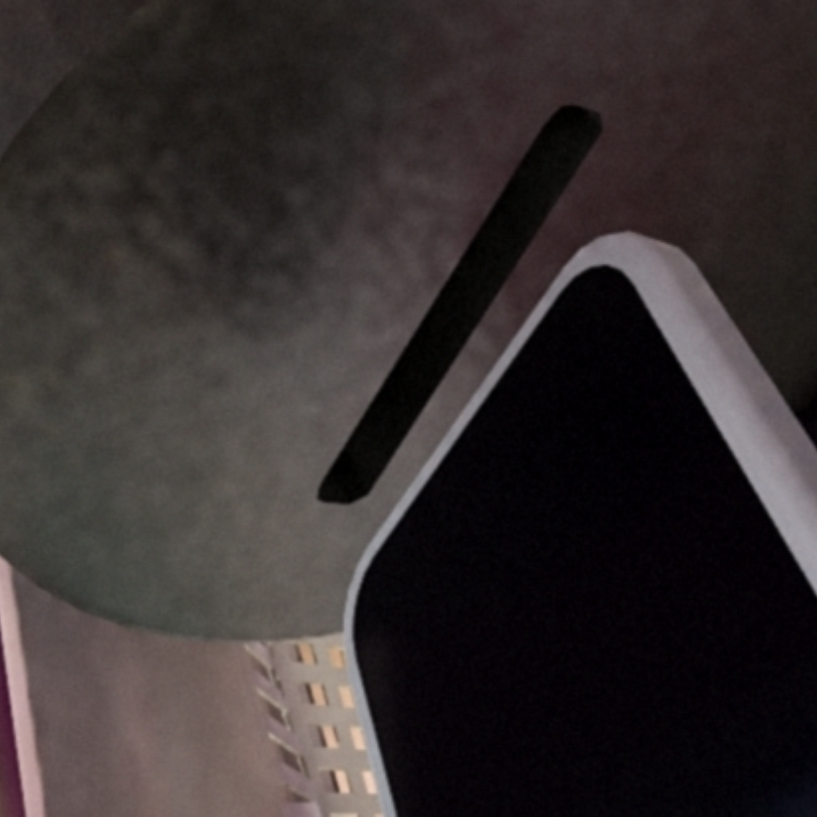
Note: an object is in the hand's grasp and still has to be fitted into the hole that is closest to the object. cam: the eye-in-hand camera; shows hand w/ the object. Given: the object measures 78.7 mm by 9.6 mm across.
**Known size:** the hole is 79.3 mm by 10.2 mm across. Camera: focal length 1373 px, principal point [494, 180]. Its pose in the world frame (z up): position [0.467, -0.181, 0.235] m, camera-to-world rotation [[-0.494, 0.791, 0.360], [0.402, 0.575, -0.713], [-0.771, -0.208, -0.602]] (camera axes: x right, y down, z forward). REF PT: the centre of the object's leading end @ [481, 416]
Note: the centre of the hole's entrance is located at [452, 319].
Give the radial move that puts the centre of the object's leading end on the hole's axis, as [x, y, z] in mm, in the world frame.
[1.0, 0.0, -6.6]
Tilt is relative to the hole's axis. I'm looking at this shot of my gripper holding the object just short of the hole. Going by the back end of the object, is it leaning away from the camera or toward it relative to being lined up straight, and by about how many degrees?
Toward the camera, 4°
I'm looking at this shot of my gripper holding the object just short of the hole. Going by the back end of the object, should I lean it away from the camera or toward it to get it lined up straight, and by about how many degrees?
Away from the camera, 4°
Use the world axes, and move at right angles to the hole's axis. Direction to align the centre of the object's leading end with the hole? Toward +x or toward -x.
+x
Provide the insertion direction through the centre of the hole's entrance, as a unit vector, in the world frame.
[0.00, -1.00, 0.00]
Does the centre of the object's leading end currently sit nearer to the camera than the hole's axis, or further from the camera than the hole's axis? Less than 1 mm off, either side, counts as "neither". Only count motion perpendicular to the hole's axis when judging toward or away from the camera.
nearer
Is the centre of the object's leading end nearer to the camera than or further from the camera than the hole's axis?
nearer
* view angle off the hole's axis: 48°
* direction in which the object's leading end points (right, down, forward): [-0.29, -0.57, 0.76]
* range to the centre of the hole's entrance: 21.0 cm
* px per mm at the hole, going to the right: 6.6
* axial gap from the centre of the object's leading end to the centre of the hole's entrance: 23.1 mm
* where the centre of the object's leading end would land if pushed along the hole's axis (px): [420, 308]
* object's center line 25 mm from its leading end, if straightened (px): [560, 556]
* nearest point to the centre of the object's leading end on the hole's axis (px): [514, 426]
